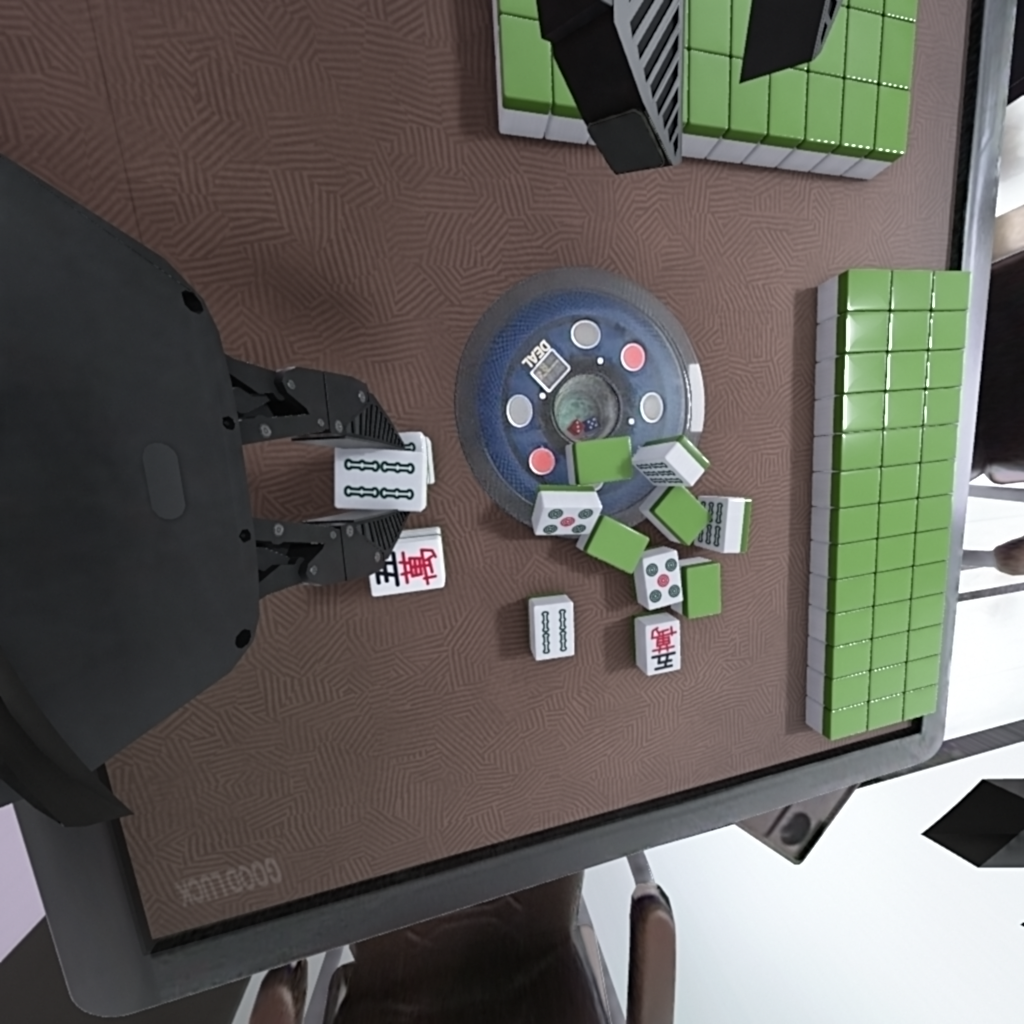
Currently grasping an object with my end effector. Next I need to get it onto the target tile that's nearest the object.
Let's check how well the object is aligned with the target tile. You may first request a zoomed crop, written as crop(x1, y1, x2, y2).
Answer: crop(290, 400, 450, 560)
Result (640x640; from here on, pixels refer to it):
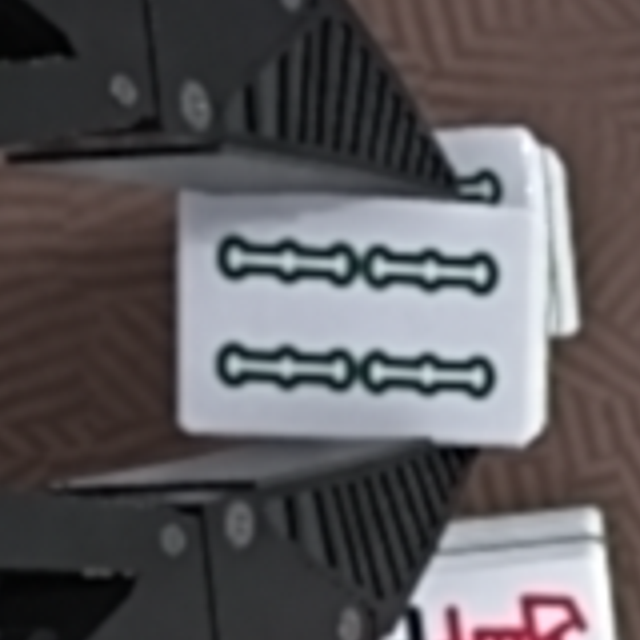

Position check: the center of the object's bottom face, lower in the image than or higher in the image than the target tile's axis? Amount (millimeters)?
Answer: Lower, 13.0 mm

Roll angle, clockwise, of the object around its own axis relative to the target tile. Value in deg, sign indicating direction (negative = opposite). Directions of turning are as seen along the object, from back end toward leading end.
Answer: +7

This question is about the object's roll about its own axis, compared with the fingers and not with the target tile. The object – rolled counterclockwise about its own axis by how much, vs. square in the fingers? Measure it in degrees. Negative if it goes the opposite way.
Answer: -6

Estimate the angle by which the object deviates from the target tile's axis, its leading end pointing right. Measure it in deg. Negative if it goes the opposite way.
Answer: 0

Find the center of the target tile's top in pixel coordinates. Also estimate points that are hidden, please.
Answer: [385, 240]

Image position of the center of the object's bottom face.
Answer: [396, 319]

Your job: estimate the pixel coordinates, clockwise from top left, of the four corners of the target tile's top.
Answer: [212, 136], [529, 125], [548, 339], [239, 357]

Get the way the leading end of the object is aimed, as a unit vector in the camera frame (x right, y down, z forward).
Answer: [-0.17, -0.10, 0.98]

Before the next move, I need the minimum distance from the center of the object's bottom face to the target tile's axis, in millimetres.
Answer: 13.1 mm
